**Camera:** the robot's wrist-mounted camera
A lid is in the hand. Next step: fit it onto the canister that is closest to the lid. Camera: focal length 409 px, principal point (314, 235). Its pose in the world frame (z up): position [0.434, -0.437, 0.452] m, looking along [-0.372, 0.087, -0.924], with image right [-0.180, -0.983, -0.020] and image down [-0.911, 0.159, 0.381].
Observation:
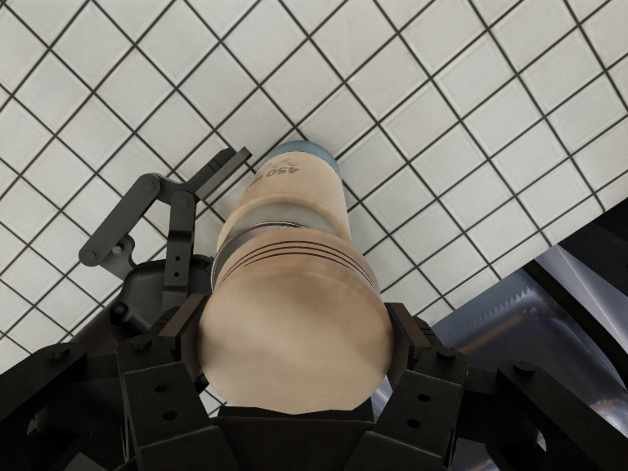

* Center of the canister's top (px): (279, 286)
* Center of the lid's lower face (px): (297, 303)
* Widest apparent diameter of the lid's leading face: 166 px
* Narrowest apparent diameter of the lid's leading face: 142 px
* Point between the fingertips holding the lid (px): (296, 323)
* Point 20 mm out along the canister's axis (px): (274, 313)
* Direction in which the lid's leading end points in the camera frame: [-0.02, -0.38, 0.92]
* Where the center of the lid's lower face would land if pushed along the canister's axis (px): (298, 292)
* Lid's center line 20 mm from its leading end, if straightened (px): (294, 334)
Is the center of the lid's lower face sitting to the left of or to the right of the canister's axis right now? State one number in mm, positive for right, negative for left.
8
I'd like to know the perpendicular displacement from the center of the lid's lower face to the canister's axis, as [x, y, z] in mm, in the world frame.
[4.4, 7.1, 0.0]
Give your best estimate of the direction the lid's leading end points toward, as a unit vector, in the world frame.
[0.01, 0.03, -1.00]
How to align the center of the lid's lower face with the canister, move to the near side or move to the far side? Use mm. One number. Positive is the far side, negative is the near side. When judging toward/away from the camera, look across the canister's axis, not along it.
-2
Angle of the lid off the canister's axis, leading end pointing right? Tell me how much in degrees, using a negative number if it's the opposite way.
-2.0
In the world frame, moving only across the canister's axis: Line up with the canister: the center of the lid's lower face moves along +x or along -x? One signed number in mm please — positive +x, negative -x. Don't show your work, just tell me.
4
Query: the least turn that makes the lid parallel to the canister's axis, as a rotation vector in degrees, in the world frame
[-2, 1, 0]
